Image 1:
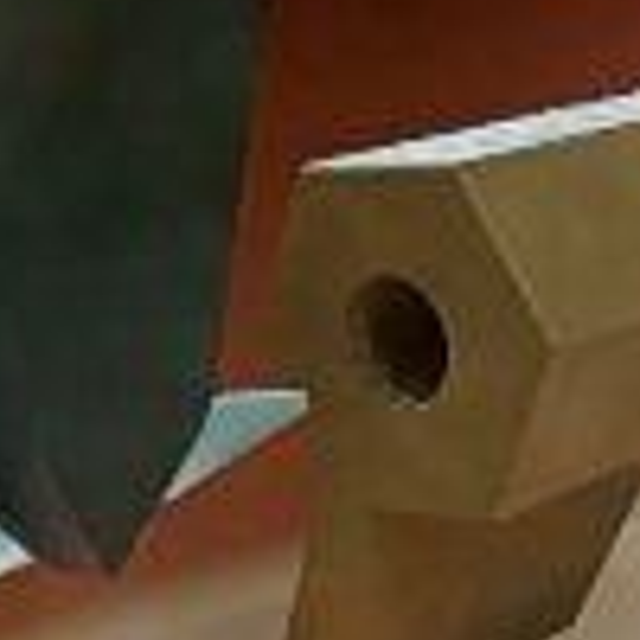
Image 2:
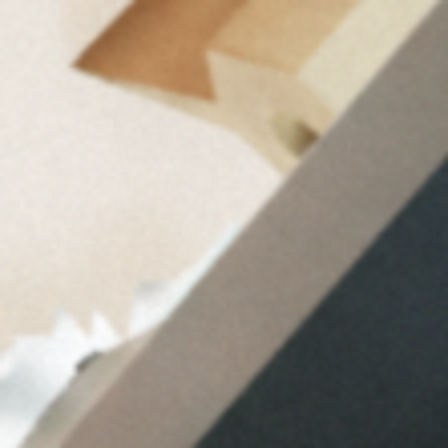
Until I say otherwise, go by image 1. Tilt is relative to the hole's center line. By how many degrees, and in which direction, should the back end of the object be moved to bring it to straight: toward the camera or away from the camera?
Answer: 10.2°, away from the camera

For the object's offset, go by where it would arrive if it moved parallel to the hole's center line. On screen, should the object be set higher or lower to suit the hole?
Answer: higher

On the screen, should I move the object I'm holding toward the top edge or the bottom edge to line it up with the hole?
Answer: top

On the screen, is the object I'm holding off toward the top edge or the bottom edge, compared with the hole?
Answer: bottom
